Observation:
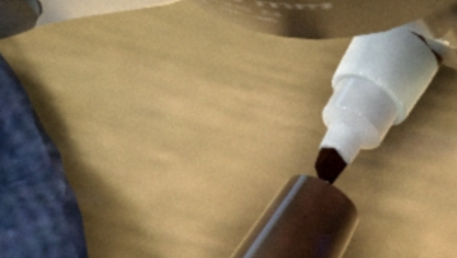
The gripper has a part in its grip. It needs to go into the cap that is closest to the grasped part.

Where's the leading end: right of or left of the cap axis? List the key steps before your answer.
Leading end at (319, 184), cap at (322, 200)
Gap along the axis ≈ 2.8 mm
Pushed straight in, it lands at (312, 195)
Its miss has a component of 10.7 px left
Scale that way ≈ 5.38 px/mm
Offset = 10.7 / 5.38 = 2.0 mm
Answer: Left
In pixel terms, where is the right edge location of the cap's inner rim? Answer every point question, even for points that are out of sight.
(355, 219)
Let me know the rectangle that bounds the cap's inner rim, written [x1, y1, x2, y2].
[289, 176, 356, 224]
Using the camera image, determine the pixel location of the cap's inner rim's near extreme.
(331, 185)
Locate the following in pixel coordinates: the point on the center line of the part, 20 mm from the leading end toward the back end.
(368, 103)
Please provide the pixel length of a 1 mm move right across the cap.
5.4
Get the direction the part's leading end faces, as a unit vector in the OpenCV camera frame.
[-0.46, 0.76, -0.46]
